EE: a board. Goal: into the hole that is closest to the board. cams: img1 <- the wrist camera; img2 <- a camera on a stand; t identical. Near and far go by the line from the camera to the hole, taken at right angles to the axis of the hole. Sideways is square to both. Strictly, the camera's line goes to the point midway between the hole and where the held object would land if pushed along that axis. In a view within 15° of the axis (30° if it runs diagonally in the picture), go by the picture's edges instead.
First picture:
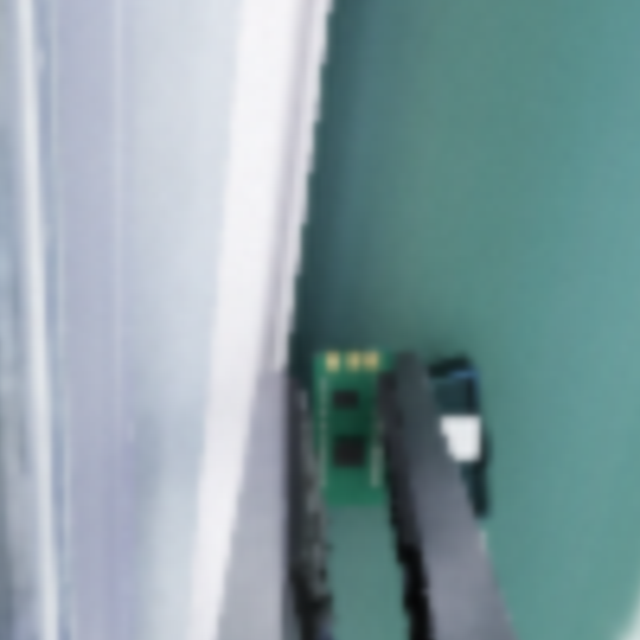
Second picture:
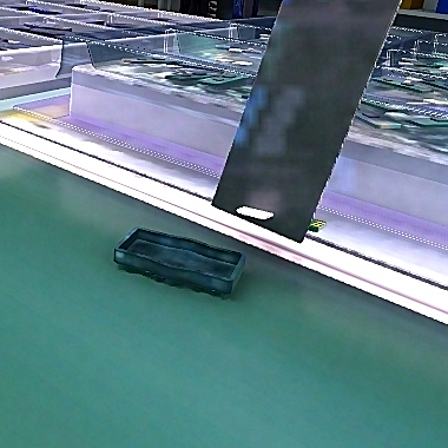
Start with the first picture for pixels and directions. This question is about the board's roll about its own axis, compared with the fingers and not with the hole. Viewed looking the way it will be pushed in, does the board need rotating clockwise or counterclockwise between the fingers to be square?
counterclockwise

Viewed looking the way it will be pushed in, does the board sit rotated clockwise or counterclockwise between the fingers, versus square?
clockwise

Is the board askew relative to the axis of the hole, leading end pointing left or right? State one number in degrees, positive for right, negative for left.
13

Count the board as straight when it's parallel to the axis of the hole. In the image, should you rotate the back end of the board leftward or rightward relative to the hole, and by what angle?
Rightward, 13°

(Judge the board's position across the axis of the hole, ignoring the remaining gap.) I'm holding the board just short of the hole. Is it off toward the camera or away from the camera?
It's off toward the camera.

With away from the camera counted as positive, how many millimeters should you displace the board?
23.4 mm
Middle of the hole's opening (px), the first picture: [441, 459]
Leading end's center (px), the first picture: [350, 428]
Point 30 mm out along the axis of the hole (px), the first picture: [516, 589]
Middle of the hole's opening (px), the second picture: [180, 251]
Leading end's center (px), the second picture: [270, 215]
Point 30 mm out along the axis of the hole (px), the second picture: [191, 146]
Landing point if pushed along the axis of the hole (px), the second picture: [265, 244]
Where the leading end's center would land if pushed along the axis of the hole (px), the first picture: [332, 391]

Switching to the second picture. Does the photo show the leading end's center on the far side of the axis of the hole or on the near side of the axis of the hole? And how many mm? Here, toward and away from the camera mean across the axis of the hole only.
Far side, 11.0 mm

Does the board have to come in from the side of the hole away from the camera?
Yes

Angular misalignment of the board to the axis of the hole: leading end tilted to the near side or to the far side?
Near side

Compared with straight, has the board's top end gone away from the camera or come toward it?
Away
